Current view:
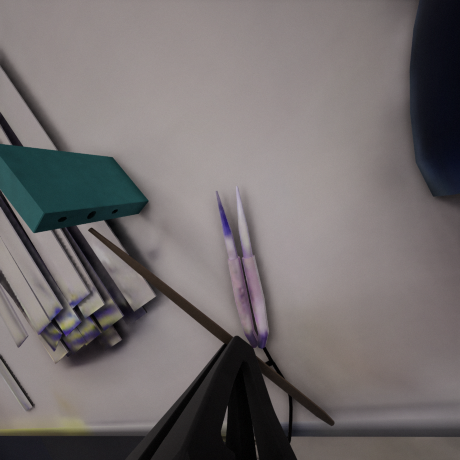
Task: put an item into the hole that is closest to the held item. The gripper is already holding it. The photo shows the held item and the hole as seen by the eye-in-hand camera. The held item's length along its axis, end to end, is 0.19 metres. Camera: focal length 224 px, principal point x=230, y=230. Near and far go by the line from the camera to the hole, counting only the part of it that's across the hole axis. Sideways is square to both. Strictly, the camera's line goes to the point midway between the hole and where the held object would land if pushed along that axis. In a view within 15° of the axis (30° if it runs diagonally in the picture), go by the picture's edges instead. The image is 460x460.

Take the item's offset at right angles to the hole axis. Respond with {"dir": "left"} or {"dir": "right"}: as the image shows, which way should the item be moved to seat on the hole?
{"dir": "right"}
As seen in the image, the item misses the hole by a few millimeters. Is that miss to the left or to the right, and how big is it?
To the left, 5.2 mm
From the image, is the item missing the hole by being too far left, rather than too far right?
Yes
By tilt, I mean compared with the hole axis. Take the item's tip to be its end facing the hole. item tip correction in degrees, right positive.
12
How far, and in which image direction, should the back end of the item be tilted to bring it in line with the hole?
12° to the left
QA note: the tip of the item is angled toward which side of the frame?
Left
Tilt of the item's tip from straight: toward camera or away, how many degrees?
Toward, 4°
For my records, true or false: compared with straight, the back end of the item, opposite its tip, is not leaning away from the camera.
False
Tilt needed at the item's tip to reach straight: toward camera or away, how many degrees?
Away, 4°
